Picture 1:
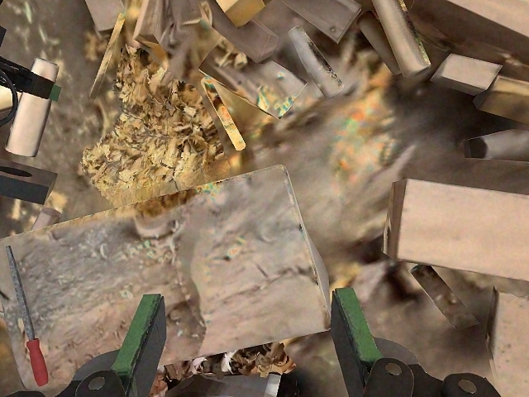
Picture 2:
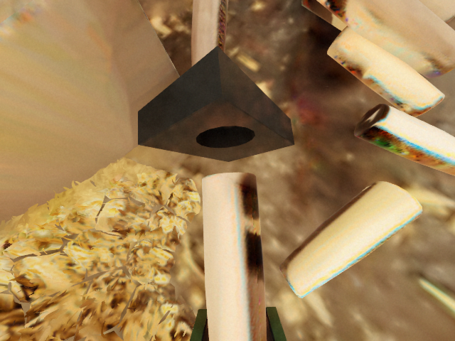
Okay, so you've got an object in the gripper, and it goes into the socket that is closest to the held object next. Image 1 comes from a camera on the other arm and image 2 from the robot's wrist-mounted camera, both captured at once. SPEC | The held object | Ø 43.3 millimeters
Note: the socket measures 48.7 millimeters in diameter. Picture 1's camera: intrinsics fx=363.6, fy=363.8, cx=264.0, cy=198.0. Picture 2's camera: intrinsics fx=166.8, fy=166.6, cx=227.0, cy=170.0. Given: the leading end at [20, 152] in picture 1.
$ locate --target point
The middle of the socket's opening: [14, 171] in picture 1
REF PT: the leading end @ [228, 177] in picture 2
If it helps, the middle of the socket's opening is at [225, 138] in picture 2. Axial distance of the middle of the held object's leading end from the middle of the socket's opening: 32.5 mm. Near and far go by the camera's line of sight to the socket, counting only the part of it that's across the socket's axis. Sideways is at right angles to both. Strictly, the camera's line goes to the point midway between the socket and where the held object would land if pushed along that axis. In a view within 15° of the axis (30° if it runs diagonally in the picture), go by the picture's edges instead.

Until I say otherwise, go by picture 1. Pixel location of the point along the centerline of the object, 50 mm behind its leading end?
[29, 122]

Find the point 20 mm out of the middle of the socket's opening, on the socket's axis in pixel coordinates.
[18, 159]

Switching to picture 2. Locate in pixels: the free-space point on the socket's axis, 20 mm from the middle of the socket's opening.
[227, 162]

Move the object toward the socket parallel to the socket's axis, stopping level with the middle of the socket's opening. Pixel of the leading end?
[225, 139]

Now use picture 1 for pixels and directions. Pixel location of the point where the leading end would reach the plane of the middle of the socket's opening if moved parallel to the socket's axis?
[15, 171]

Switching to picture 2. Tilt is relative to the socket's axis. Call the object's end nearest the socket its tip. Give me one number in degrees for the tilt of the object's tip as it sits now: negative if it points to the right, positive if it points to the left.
-2°

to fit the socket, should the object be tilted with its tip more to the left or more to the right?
left

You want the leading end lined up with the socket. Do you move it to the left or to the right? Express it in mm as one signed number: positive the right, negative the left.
0.3

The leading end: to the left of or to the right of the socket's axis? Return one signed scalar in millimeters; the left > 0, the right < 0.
0.3

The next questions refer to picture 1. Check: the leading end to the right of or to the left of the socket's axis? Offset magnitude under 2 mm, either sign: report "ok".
ok
